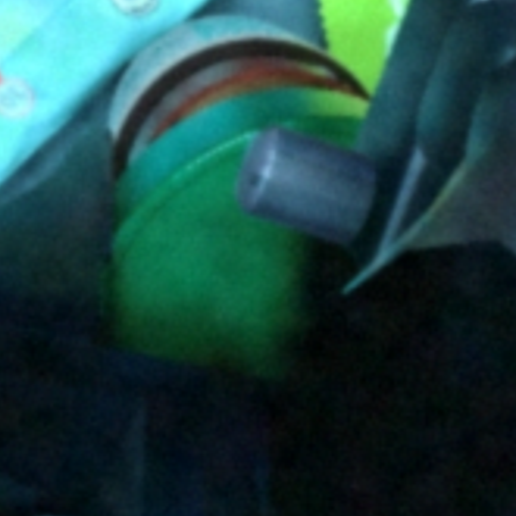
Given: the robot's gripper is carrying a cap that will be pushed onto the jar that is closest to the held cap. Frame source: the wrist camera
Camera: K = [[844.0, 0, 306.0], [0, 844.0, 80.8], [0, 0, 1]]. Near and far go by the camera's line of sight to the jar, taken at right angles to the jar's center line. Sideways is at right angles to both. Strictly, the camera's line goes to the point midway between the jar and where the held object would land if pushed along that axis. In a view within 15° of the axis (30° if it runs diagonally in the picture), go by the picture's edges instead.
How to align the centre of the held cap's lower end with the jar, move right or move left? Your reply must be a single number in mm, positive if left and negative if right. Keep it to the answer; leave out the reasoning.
-4

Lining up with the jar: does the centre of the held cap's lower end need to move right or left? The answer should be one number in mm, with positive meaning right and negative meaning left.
4

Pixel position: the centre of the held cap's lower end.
(289, 290)

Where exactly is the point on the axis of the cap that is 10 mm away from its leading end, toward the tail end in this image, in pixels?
(302, 316)

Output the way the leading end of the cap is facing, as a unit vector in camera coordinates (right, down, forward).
[-0.23, -0.16, 0.96]

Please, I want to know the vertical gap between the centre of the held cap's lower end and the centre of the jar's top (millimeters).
35 mm

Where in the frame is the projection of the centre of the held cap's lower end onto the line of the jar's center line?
(313, 279)

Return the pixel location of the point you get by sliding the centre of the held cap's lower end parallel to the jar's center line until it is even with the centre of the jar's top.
(253, 219)
